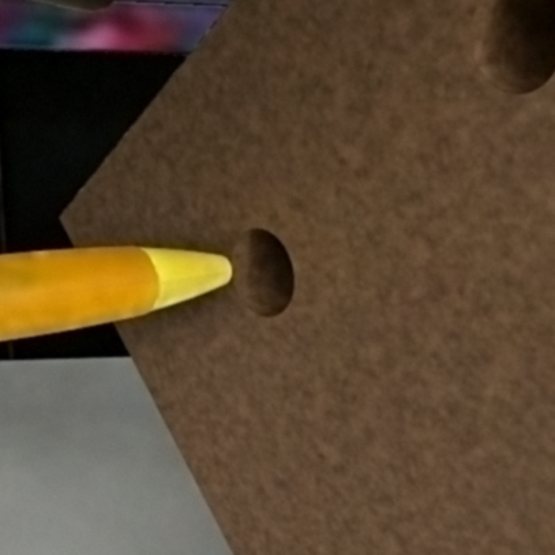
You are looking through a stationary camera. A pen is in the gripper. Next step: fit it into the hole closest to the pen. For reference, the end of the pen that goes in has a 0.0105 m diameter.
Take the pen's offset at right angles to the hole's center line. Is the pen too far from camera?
Yes

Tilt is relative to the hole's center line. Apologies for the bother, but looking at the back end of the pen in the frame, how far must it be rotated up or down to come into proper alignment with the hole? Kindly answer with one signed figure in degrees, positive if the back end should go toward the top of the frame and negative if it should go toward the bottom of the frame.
-4°

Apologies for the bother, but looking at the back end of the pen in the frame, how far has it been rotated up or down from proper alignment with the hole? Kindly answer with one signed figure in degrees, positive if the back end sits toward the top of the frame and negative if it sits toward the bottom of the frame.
+4°

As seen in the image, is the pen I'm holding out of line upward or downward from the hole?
upward
